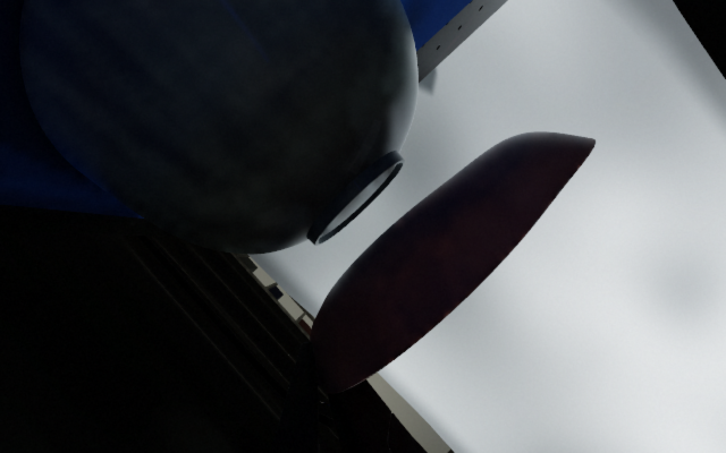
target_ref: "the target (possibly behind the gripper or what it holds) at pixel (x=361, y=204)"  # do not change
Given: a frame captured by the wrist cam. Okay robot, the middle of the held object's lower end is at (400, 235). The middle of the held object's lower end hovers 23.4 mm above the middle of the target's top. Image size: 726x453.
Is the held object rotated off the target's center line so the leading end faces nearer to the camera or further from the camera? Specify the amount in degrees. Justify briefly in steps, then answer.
If it were straight, the held object would be seen about 94° from end-on
It's seen about 85° from end-on
Its rear end leans 94 - 85 = 9° nearer to the camera, so its leading end points further from the camera
Answer: 9 degrees further
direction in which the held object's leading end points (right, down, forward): [-0.66, -0.72, 0.21]
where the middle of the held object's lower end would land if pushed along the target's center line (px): (366, 200)
